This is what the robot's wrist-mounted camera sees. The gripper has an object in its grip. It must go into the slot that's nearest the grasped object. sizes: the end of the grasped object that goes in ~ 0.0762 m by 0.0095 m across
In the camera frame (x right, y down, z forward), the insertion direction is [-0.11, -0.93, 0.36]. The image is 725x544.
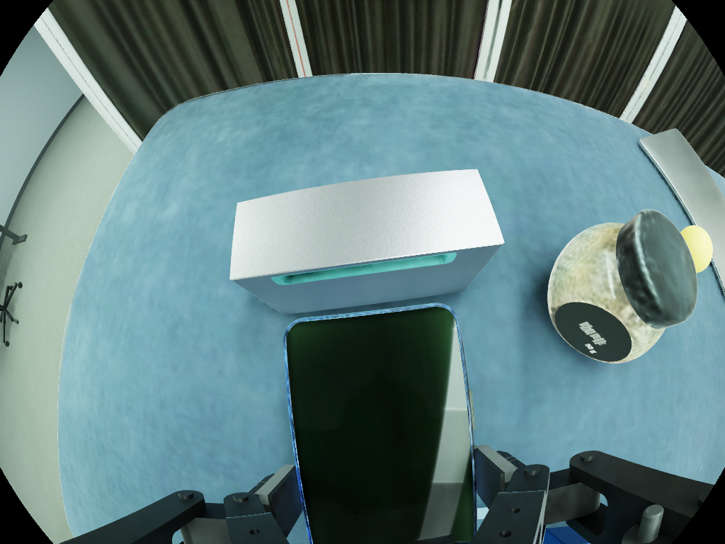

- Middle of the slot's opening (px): (363, 269)
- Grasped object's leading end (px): (367, 311)
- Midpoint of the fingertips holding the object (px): (387, 478)
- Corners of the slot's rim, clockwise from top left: (278, 276), (448, 253), (444, 263), (286, 284)
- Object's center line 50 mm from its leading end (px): (380, 427)
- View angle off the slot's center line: 69 deg
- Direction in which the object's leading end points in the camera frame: [-0.10, -0.94, 0.33]
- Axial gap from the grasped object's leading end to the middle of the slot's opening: 20.3 mm
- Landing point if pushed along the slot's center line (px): (362, 268)
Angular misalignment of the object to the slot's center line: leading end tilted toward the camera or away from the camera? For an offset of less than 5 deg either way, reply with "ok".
ok
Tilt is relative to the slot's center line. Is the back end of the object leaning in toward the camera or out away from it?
away
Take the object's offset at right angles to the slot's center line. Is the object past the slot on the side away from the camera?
No
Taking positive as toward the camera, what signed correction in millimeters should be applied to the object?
-2.0 mm
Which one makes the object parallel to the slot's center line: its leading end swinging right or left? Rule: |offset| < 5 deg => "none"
none
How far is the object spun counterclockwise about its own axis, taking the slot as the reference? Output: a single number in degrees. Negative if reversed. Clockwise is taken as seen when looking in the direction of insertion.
-1
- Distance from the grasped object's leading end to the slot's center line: 2.1 mm
